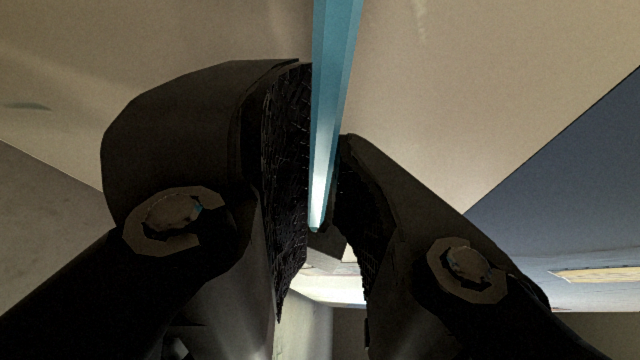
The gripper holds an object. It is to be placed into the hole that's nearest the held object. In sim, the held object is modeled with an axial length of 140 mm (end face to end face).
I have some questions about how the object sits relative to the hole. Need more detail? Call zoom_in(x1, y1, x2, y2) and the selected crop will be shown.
zoom_in(250, 180, 350, 280)
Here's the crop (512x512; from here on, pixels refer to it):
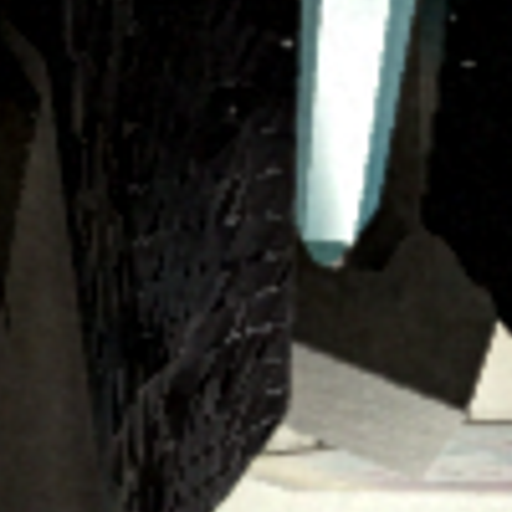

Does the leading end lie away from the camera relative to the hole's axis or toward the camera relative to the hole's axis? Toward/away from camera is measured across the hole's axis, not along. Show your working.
Leading end at (323, 263), hole at (360, 228)
Gap along the axis ≈ 2.6 mm
Pushed straight in, it lands at (323, 270)
Its miss has a component of 46.3 px toward the camera
Scale that way ≈ 10.25 px/mm
Offset = 46.3 / 10.25 = 4.5 mm
=> toward

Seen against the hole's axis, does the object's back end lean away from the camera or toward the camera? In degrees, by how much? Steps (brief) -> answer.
Leading end at (323, 263)
30 mm back along its center line: (340, 114)
If it were straight, that would be at (333, 155)
The difference has a component of 42.9 px away from the camera
At about 12.72 px/mm, that's 42.9 / 12.72 = 3.4 mm
Its back end leans asin(3.4 / 30) = 7° that way, so its leading end points toward the camera
=> away, 7°

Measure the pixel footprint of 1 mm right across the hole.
10.4
